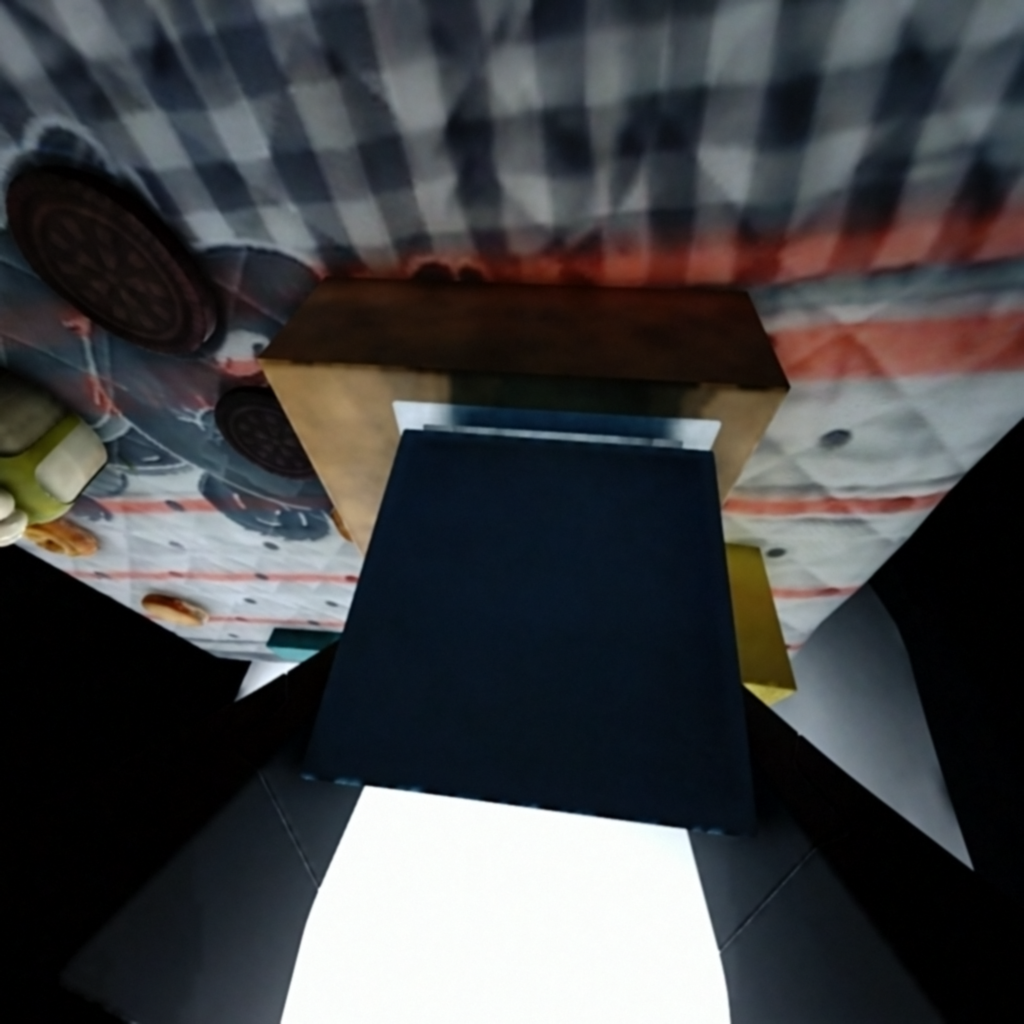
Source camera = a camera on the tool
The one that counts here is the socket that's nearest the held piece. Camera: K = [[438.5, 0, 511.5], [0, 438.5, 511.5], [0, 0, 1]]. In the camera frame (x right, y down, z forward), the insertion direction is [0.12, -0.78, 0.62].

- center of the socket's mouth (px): [543, 514]
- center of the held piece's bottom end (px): [546, 512]
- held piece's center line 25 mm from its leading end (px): [537, 609]
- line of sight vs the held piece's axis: 61 degrees
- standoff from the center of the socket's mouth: 8.8 mm
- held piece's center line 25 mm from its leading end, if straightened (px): [538, 602]
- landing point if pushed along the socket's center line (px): [548, 486]
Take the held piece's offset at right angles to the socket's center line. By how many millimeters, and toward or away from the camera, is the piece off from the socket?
11.9 mm toward the camera.
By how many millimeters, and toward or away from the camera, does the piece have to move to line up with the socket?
11.9 mm away from the camera.
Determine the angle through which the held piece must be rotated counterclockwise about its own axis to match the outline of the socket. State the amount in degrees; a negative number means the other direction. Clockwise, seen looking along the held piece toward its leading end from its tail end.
0
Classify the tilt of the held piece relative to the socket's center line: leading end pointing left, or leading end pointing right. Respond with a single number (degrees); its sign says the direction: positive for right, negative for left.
0
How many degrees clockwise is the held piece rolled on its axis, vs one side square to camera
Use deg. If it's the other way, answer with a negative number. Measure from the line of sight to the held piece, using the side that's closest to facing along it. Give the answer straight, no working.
0
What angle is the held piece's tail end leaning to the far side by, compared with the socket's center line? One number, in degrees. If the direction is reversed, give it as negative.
10
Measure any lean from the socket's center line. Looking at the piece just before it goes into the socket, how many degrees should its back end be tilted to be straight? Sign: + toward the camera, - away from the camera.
+10°
